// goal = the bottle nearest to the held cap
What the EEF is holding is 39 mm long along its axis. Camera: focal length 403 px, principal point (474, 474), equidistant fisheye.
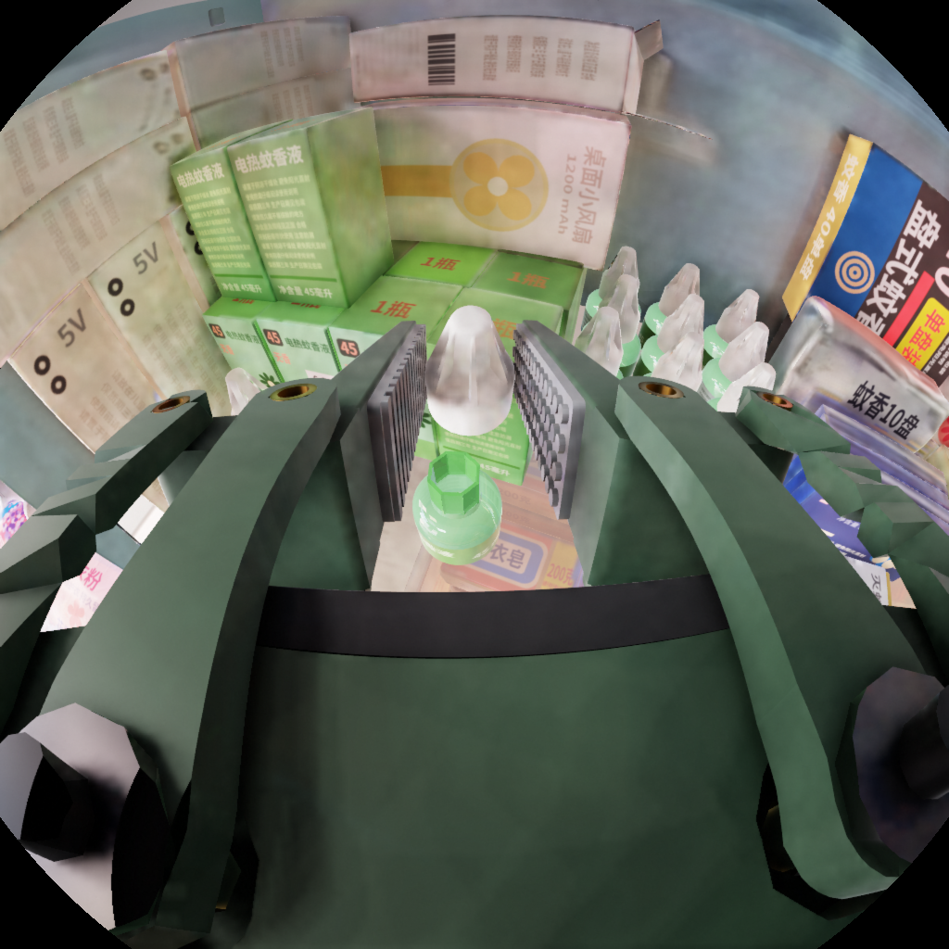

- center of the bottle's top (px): (453, 472)
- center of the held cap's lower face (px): (469, 398)
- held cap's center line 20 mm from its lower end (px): (470, 362)
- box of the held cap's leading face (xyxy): [427, 363, 511, 436]
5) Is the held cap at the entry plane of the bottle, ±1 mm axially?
no
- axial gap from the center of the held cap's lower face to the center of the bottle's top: 36.5 mm
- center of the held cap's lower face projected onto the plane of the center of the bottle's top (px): (471, 460)
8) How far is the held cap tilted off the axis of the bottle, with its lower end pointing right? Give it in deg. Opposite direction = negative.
-0.8
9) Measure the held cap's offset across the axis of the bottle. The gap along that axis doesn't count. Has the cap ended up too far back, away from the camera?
Yes
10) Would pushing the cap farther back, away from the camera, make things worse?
Yes
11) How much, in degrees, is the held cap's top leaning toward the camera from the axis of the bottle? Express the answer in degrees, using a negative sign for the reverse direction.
+12.8
